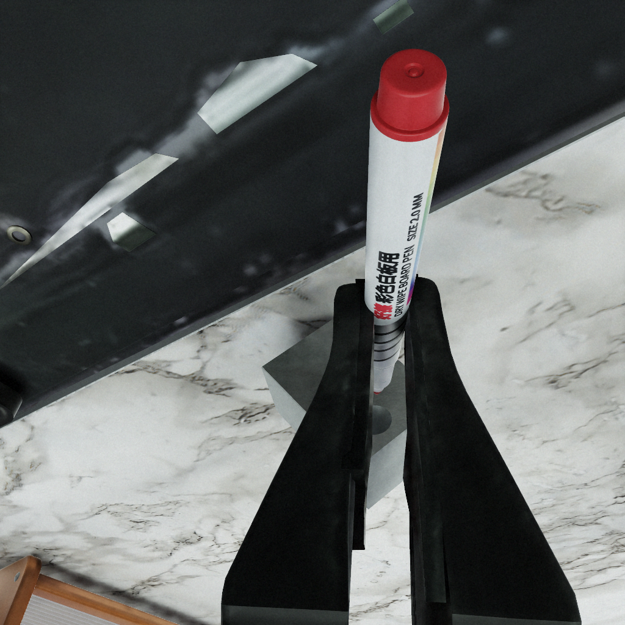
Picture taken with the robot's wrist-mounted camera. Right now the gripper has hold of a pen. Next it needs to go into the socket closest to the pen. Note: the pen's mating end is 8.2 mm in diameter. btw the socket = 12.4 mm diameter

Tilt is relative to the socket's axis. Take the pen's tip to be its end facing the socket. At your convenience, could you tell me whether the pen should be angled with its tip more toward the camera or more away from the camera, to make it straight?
Toward
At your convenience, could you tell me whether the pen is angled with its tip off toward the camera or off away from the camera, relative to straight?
Away
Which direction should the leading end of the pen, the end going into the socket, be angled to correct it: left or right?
right
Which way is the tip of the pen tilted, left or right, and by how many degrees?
Left, 4.6 degrees
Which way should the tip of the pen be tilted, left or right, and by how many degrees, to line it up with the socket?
Right, 4.6 degrees
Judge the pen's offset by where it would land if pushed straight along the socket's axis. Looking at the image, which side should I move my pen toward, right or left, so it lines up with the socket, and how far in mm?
Left, 2.3 mm
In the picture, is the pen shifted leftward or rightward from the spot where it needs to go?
It's shifted rightward.
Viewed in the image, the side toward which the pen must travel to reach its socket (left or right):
Left
